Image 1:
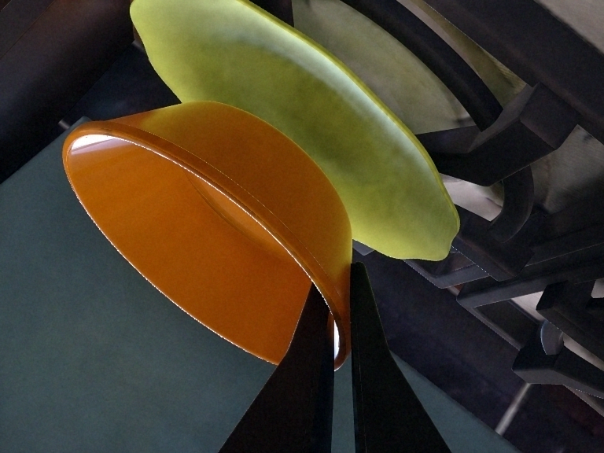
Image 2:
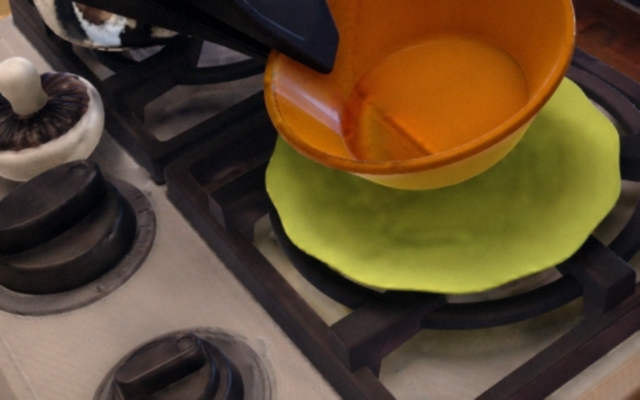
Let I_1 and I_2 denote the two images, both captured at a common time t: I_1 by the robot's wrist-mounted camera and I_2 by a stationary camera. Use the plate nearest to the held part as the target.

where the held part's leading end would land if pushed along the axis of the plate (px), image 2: (438, 152)
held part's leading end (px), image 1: (262, 183)

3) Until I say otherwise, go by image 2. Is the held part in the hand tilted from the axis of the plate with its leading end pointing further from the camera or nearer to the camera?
further

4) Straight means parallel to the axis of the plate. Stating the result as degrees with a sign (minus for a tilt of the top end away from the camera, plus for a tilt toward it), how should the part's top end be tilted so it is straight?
-6°
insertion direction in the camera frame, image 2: [0.15, 0.70, 0.70]
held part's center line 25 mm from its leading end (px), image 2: (413, 46)
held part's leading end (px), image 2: (434, 112)
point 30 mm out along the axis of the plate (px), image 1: (213, 225)
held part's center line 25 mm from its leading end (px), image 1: (202, 257)
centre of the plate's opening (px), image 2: (452, 153)
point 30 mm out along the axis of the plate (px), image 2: (446, 67)
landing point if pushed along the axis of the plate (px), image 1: (297, 140)
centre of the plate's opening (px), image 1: (285, 136)

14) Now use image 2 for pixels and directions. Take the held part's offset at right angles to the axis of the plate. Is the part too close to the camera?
No.

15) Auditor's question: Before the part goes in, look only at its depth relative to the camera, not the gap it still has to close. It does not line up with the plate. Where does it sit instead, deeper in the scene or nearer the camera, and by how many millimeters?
Deeper in the scene, 0.9 mm

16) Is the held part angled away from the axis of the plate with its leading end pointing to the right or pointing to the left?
right

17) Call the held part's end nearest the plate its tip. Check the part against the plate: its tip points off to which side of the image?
Right
